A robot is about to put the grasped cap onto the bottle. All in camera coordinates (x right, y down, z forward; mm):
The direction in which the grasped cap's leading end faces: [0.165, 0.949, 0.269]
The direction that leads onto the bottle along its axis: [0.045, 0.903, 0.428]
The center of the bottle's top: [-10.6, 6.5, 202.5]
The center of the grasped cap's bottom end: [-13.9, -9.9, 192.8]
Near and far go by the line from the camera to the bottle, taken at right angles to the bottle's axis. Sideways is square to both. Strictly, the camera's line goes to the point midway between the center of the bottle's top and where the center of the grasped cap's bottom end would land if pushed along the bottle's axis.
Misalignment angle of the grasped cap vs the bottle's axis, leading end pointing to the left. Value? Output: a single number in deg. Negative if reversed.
-6.1
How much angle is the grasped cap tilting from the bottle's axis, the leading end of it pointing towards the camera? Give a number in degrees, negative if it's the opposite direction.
10.1
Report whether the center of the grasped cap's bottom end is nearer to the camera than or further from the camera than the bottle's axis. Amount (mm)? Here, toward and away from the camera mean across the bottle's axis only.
nearer, 2 mm
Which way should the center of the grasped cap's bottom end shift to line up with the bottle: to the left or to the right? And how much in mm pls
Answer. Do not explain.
right, 3 mm
